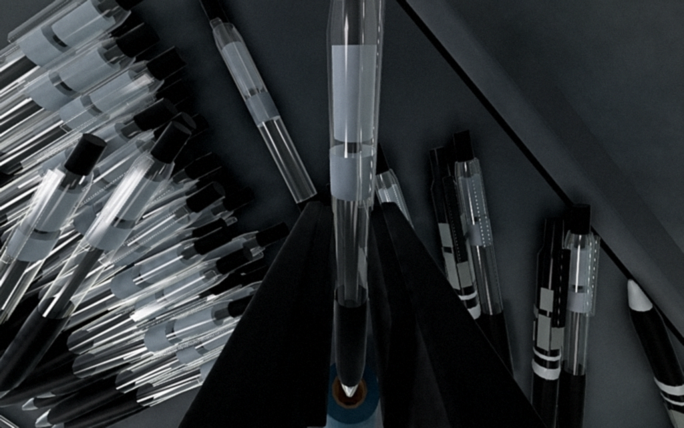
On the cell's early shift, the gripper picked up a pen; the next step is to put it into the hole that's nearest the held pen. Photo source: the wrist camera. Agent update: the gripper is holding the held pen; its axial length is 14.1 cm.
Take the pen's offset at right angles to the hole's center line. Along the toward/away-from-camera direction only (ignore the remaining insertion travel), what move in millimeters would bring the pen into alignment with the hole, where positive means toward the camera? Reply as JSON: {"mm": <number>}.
{"mm": -2.8}
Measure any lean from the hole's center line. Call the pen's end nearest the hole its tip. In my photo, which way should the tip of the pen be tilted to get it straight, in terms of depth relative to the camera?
Away from the camera
